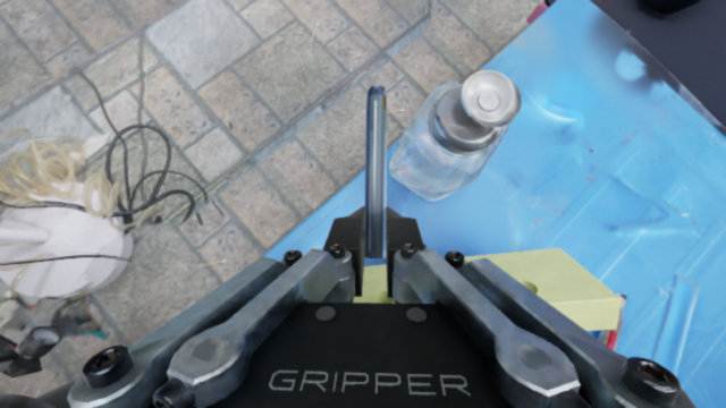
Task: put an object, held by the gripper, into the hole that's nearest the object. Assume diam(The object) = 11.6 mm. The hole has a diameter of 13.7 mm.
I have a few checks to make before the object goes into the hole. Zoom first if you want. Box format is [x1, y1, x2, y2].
[280, 140, 480, 340]
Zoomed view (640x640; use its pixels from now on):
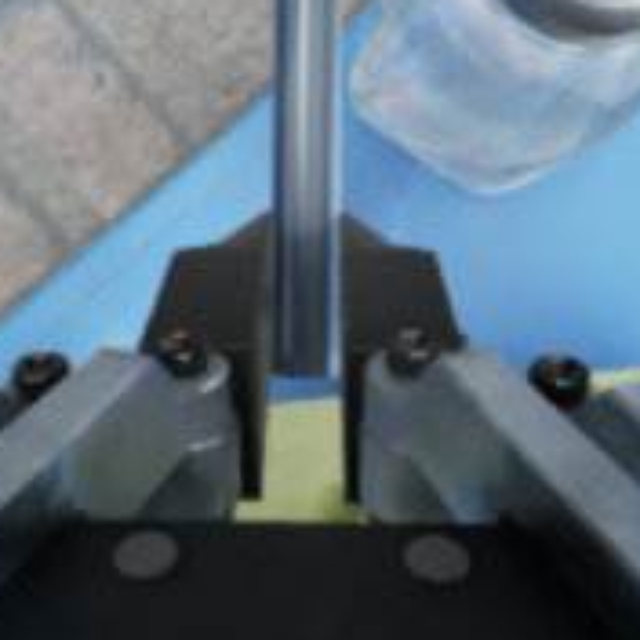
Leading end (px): (305, 373)
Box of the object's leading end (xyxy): [269, 368, 340, 378]
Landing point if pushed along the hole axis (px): (327, 508)
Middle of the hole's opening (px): (326, 508)

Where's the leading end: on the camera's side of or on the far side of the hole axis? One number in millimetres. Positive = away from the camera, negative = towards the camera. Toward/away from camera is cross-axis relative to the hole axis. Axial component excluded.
-0.2

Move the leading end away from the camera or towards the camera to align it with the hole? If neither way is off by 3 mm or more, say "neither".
neither
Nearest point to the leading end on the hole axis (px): (303, 373)

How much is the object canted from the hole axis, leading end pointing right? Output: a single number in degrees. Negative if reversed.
-10

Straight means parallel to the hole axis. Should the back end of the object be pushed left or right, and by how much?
Left, 10°
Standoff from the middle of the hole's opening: 27.2 mm
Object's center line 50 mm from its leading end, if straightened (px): (255, 75)
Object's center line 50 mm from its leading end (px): (307, 72)

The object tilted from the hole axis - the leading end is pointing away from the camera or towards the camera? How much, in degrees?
Towards, 22°

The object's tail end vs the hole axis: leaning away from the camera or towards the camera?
Away
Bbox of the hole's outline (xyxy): [287, 483, 365, 536]
